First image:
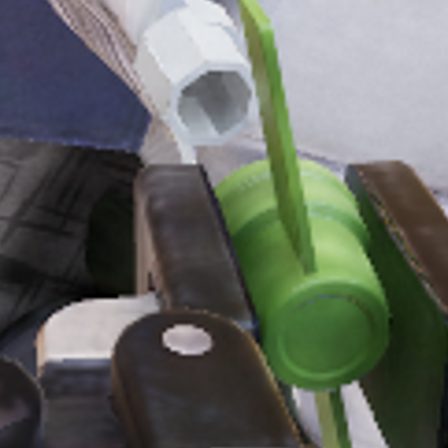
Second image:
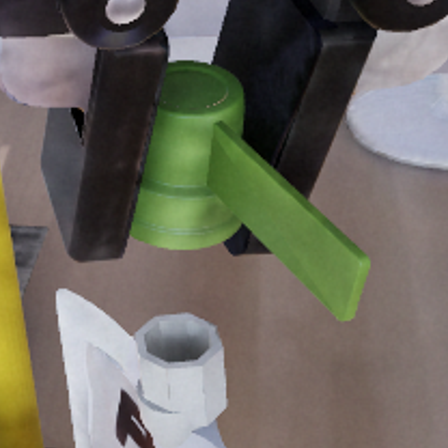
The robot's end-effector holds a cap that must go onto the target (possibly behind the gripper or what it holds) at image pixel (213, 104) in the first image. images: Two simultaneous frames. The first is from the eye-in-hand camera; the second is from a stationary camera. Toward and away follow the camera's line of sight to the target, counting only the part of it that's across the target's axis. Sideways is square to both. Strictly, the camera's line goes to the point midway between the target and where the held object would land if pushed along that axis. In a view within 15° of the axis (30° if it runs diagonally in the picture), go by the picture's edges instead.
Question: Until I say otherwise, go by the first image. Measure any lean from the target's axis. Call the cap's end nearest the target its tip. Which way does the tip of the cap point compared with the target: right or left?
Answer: Right

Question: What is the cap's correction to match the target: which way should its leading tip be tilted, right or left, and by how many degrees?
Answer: Left, 2 degrees

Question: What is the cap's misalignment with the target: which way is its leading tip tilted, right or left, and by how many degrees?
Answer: Right, 2 degrees

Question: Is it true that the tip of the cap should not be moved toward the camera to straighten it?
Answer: No

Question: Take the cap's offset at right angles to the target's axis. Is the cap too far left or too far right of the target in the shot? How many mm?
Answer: Left, 1.7 mm

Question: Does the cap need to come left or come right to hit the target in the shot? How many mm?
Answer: Right, 1.7 mm
